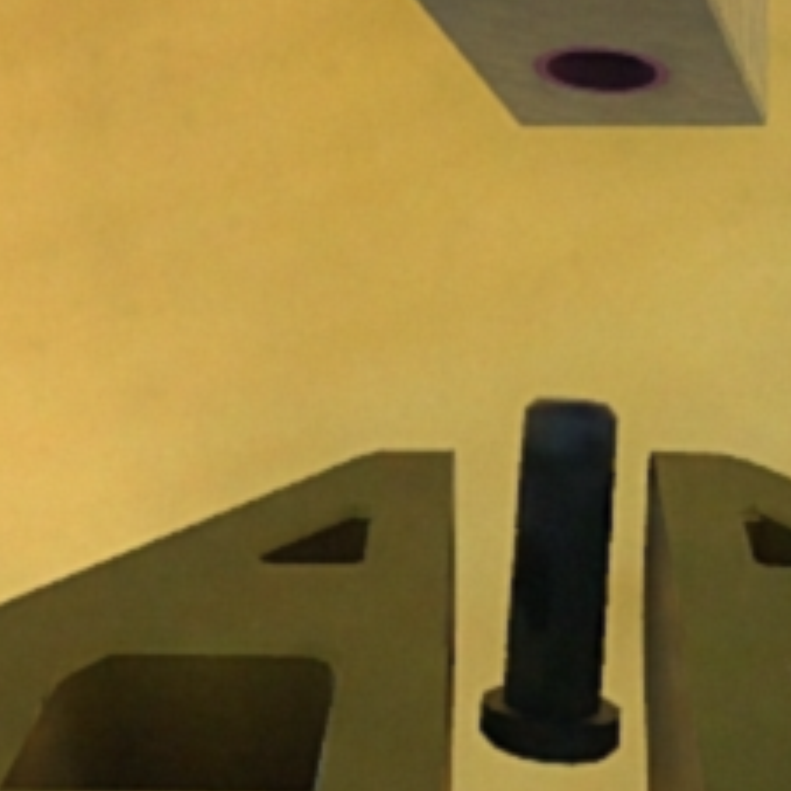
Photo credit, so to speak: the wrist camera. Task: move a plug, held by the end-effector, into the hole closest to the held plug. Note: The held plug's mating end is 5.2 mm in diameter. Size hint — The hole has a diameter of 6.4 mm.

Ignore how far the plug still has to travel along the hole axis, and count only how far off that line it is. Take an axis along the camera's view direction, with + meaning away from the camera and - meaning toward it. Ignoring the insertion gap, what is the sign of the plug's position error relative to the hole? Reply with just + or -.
+
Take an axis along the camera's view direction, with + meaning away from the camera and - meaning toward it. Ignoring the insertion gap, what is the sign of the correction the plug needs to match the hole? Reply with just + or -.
-
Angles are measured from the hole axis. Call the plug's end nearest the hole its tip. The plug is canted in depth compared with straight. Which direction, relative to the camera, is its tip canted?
Toward the camera
